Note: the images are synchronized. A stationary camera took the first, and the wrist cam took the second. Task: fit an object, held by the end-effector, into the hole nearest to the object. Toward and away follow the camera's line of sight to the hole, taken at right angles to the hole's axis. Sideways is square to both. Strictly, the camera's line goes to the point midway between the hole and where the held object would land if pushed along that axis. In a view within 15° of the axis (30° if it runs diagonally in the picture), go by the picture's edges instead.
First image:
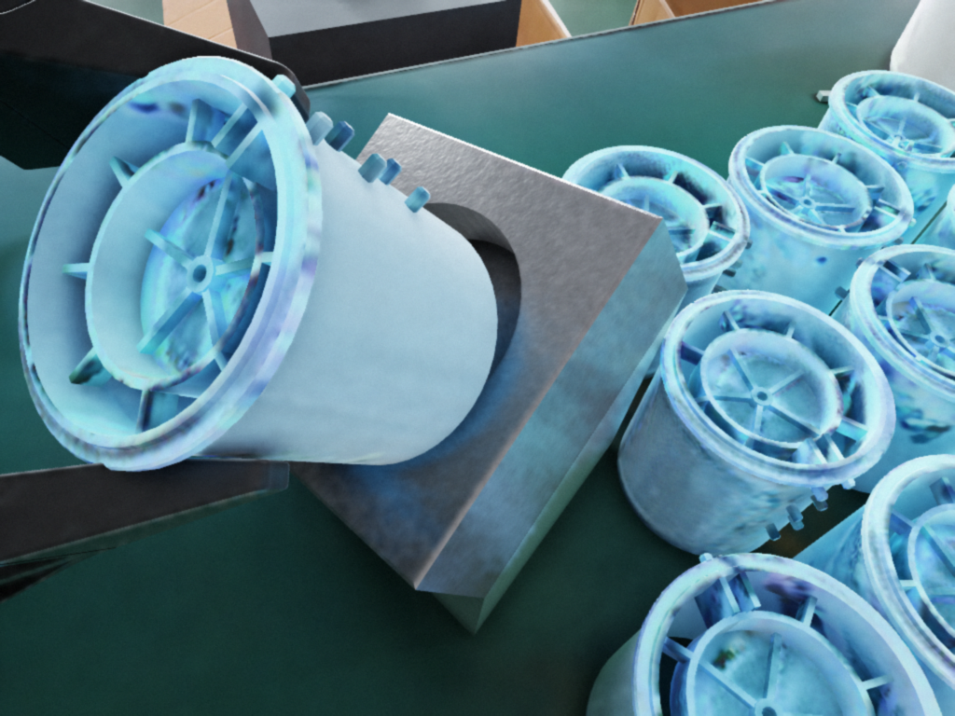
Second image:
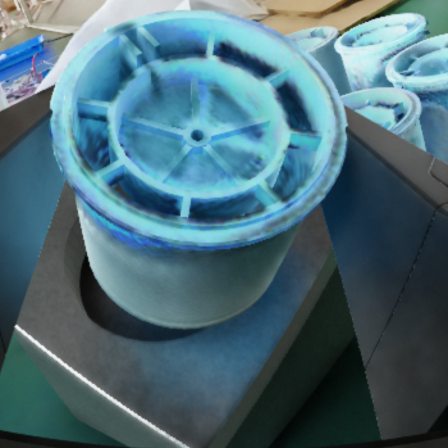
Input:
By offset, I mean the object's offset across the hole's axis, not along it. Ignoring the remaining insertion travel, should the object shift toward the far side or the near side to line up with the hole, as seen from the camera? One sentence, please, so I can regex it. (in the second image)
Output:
It should shift toward the far side.

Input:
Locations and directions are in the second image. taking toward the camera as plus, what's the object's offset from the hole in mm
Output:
+2 mm

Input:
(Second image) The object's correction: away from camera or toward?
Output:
Away from the camera.

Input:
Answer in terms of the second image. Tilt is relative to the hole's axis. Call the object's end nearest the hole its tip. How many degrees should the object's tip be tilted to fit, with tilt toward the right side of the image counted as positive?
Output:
9°

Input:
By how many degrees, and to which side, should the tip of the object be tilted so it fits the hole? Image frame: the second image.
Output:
9° to the right

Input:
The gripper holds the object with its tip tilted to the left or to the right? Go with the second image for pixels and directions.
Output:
The tip is tilted to the left.

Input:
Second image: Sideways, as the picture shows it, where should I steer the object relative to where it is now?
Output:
Further left

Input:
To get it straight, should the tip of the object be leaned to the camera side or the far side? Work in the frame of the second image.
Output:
Lean it 5° to the camera side.

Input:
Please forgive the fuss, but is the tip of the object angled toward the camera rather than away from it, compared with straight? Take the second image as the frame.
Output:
No
